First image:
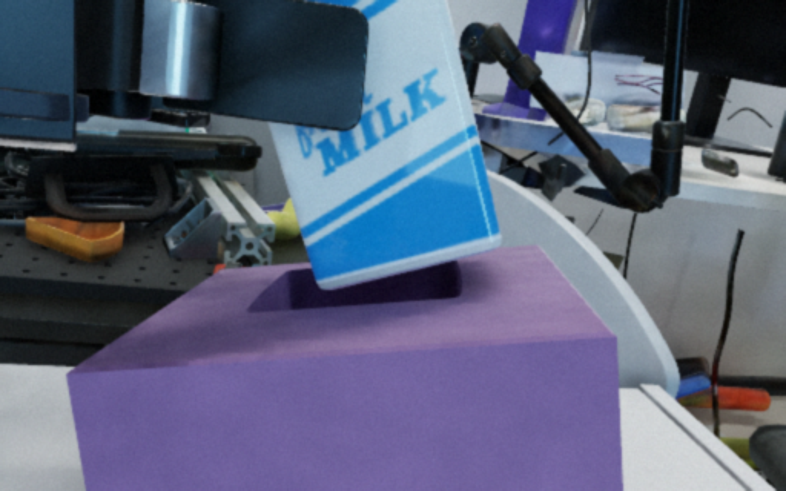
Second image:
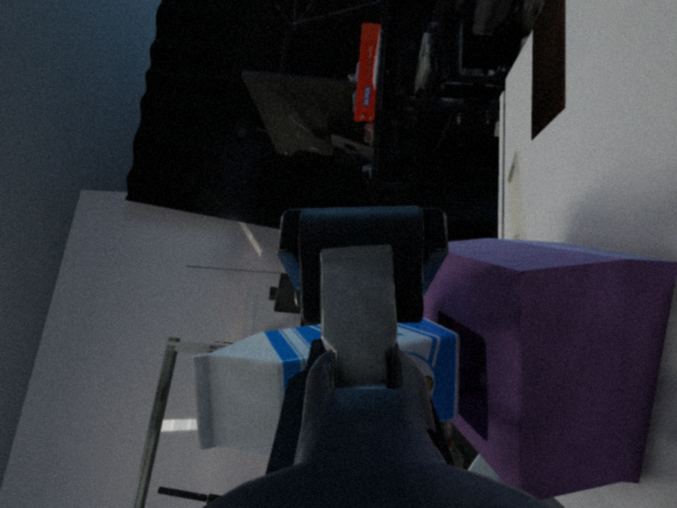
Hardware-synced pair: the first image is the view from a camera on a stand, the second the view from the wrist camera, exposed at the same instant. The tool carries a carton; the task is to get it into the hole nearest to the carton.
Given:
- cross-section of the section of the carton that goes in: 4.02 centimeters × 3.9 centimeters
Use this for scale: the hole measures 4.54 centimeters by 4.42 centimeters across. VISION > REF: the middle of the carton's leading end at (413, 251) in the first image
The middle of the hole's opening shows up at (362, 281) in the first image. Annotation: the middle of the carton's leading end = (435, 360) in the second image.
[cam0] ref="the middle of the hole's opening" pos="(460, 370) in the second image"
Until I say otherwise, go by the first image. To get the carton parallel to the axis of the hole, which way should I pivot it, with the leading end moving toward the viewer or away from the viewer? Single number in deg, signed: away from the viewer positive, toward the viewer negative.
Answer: -2
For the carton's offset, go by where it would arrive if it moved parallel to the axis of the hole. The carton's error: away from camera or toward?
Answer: Toward the camera.
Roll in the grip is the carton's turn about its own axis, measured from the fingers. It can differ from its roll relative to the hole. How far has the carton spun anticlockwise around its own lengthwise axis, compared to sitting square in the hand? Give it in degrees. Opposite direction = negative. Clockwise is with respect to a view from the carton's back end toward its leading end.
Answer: -5
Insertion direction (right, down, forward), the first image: [0.09, 0.98, 0.16]
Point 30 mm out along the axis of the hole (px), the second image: (395, 380)
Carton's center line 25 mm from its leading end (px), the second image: (387, 369)
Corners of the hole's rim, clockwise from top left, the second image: (436, 309), (486, 339), (488, 446), (440, 394)
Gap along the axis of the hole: 6.1 mm
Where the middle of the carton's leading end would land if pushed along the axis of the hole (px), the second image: (447, 358)
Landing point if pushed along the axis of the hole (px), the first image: (415, 278)
